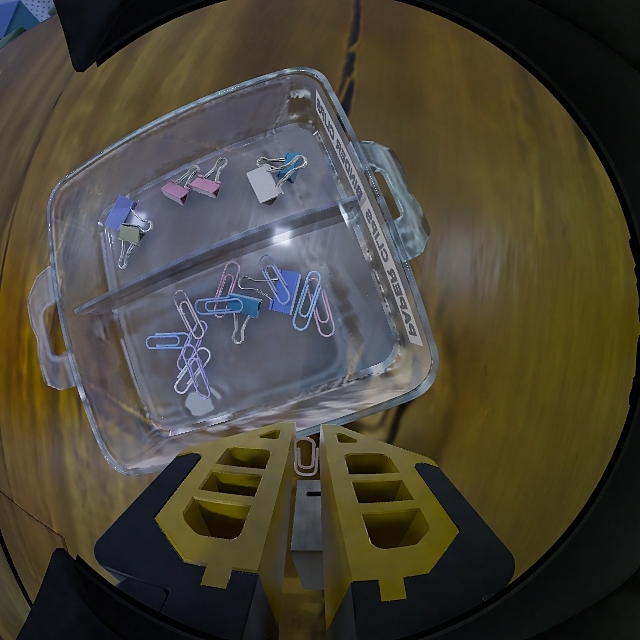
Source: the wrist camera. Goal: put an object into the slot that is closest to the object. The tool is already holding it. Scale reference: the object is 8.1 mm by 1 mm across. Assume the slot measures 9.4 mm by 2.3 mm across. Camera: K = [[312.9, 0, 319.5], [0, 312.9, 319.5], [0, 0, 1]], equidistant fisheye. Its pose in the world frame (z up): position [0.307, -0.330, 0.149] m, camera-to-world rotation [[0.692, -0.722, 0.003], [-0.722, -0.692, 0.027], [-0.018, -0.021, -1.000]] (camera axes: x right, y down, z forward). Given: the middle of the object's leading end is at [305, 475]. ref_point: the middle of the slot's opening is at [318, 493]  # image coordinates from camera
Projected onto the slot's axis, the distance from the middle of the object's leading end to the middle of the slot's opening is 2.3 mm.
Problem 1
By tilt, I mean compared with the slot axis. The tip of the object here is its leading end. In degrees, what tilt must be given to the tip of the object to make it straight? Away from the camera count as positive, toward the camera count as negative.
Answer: -19°

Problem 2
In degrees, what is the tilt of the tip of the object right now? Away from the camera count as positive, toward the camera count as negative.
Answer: +19°

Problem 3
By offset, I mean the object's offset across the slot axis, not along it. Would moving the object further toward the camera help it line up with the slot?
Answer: Yes

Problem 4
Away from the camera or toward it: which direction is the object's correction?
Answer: Toward the camera.

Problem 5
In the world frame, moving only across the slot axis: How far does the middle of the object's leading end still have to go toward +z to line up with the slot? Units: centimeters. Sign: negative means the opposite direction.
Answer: 0.7

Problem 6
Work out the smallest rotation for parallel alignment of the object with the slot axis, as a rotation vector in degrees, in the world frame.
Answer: [-15, 10, 6]

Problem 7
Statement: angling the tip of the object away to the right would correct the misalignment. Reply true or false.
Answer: true

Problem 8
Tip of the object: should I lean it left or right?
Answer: Right.

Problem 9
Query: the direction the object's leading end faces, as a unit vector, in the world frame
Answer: [-0.59, -0.49, -0.64]

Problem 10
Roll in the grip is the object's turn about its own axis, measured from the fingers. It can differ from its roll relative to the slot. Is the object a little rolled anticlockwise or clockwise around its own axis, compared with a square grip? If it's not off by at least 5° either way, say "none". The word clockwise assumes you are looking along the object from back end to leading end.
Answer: none
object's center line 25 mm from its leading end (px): [306, 443]
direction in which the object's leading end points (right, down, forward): [-0.04, 0.78, 0.62]
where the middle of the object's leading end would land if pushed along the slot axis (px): [306, 479]
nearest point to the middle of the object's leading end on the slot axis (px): [318, 490]
